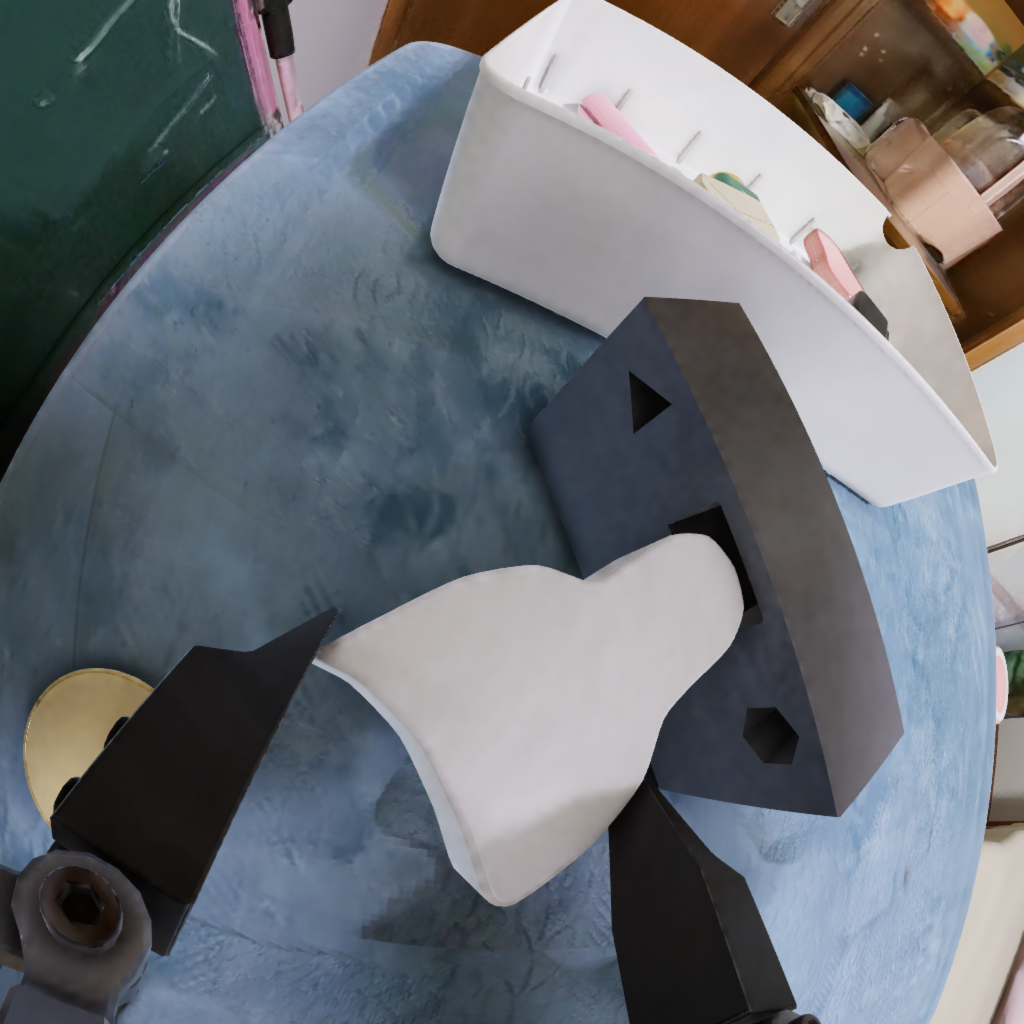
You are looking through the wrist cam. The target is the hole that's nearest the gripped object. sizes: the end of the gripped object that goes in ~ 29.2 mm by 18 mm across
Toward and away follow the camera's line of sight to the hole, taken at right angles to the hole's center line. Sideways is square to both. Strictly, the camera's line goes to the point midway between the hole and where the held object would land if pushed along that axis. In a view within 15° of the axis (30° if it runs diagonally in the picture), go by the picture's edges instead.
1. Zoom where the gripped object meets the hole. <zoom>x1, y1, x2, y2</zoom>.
<zoom>220, 270, 810, 860</zoom>
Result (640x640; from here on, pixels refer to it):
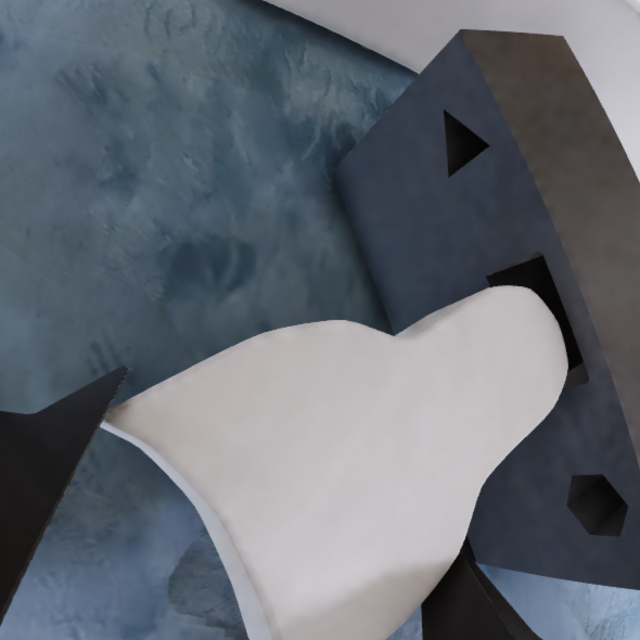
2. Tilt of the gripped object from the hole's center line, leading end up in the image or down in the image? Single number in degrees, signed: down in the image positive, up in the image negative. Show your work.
Leading end at x=530, y=330
50 mm back along its center line: x=366, y=450
If it were straight, that would be at x=344, y=413
The difference has a component of 41.3 px down in the image
At about 5.6 px/mm, that's 41.3 / 5.6 = 7.4 mm
Its tail end leans asin(7.4 / 50) = 9° that way, so its leading end points up in the image
So: -9
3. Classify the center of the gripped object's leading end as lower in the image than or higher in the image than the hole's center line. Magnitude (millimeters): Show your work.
Leading end at x=530, y=330, hole at x=536, y=326
Gap along the axis ≈ 2.5 mm
Pushed straight in, it lands at x=537, y=326
Its miss has a component of 1.0 px down in the image
Scale that way ≈ 4.33 px/mm
Offset = 1.0 / 4.33 = 0.2 mm
So: 0.2 mm lower
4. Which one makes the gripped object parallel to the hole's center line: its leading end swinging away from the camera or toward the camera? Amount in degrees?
1° toward
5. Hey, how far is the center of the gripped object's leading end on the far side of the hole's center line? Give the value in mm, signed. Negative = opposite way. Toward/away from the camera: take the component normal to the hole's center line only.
-0.3
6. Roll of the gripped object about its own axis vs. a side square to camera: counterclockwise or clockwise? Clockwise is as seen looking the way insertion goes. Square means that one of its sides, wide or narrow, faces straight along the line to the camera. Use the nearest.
clockwise
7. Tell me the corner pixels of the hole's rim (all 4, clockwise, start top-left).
x=485, y=276, x=540, y=249, x=590, y=382, x=530, y=394
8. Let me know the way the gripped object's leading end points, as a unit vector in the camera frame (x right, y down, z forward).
[0.79, -0.35, 0.50]
